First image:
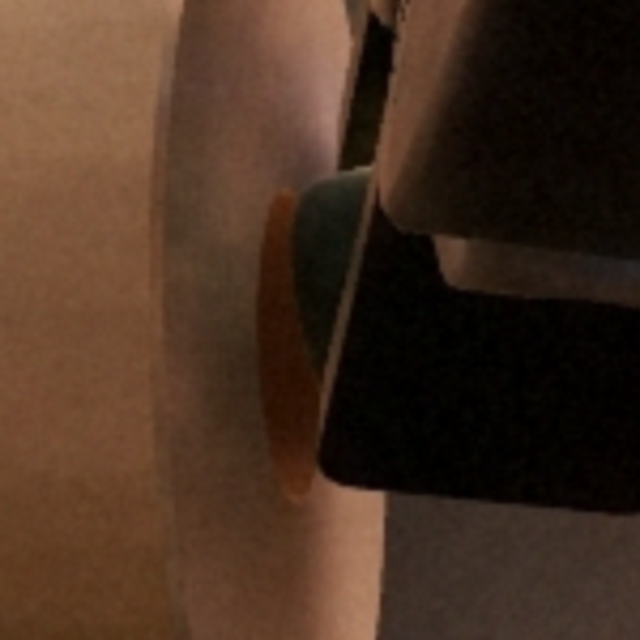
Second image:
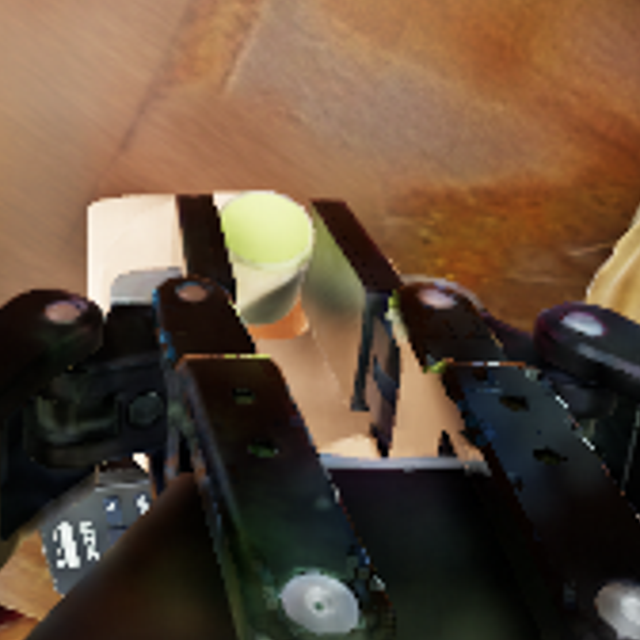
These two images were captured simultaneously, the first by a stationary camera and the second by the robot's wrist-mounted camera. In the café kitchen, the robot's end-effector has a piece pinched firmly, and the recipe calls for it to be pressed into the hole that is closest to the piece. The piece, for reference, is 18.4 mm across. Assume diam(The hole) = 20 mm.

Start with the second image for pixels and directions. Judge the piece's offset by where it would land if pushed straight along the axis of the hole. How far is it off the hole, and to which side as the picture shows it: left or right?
3.3 mm to the left
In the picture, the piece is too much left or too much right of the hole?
Too much left
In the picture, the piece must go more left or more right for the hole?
More right
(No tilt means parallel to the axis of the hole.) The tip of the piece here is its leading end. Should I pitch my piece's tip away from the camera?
No.
